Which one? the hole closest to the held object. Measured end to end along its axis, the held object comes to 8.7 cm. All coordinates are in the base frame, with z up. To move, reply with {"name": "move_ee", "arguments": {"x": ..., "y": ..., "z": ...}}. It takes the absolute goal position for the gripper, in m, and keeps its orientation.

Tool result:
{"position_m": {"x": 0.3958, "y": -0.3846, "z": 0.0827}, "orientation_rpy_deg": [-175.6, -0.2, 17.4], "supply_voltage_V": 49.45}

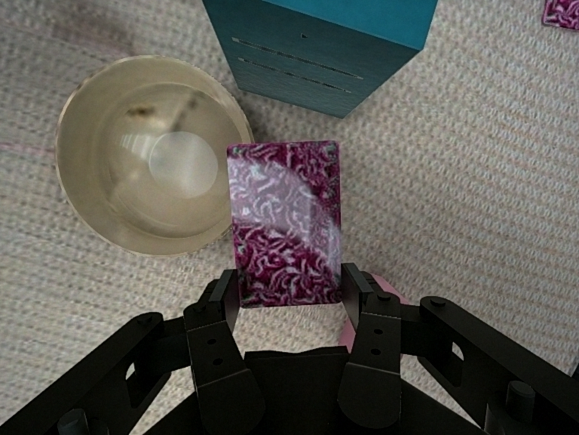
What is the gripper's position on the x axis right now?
0.3958
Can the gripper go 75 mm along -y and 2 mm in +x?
{"name": "move_ee", "arguments": {"x": 0.3978, "y": -0.4596, "z": 0.0827}}
